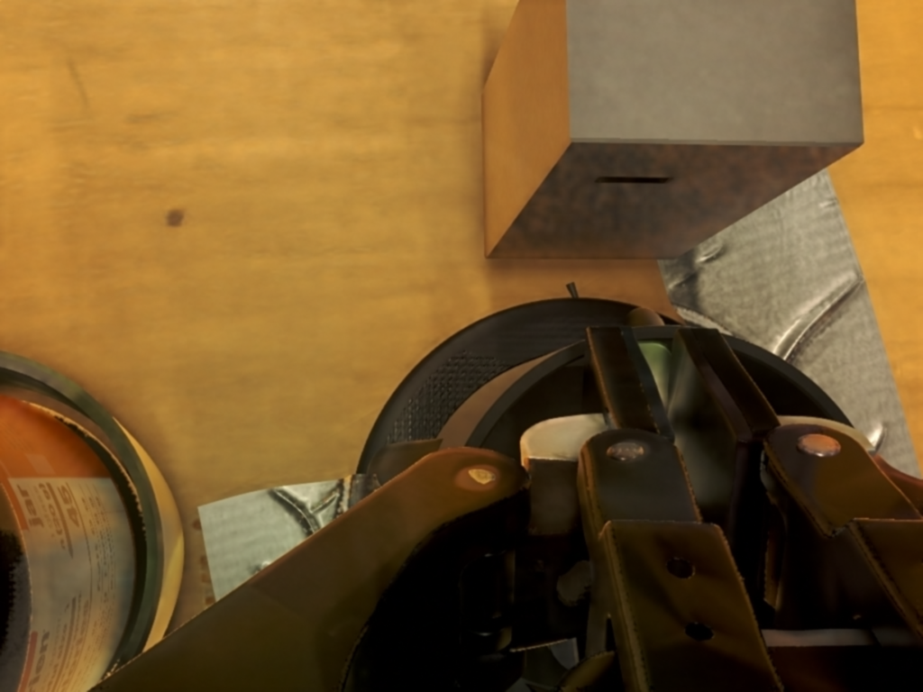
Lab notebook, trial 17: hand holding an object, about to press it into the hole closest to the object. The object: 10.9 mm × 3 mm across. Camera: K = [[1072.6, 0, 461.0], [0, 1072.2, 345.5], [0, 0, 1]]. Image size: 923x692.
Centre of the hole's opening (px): (633, 180)
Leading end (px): (642, 341)
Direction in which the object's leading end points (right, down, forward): [-0.01, -0.99, 0.10]
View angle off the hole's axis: 75.3°
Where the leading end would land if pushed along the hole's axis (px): (636, 174)
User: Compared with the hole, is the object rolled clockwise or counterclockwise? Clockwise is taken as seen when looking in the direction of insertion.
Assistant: Counterclockwise
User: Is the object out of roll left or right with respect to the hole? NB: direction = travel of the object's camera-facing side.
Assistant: Left
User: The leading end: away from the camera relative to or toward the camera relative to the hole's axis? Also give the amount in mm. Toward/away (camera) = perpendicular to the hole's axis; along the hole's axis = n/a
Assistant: Toward, 3.4 mm
